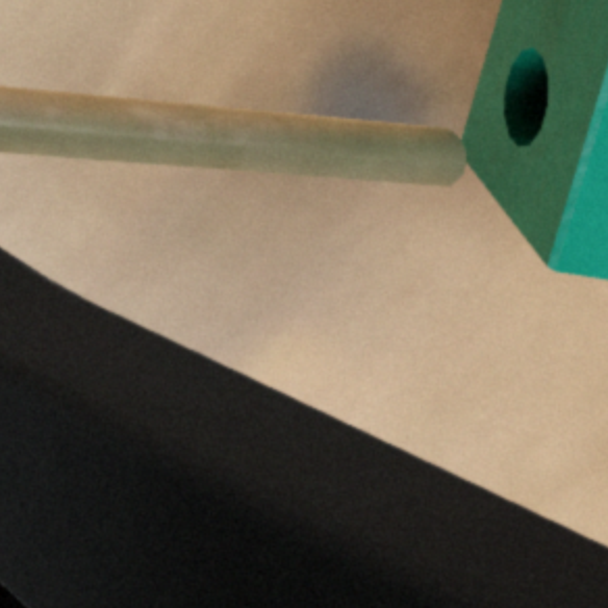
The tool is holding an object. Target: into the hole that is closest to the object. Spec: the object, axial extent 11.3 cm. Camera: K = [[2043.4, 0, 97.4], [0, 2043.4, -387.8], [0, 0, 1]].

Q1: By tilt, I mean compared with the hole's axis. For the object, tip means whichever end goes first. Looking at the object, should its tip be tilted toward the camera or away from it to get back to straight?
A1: toward
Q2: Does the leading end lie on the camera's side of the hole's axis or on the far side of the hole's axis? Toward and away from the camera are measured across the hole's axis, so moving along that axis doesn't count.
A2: Camera's side
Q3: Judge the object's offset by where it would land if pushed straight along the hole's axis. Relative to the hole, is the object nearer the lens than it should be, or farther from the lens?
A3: Nearer
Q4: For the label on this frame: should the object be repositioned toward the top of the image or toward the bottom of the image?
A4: Top
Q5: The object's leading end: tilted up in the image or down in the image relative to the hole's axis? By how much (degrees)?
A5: Up, 3°
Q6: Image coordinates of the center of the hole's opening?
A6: [525, 97]
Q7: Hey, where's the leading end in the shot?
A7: [451, 157]
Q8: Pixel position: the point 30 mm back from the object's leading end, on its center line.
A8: [88, 126]
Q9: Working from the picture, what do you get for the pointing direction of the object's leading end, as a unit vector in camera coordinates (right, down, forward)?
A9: [0.85, 0.20, 0.49]
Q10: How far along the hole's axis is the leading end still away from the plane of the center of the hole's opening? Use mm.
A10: 6 mm
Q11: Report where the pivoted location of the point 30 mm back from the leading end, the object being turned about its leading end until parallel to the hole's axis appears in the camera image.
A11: [42, 86]
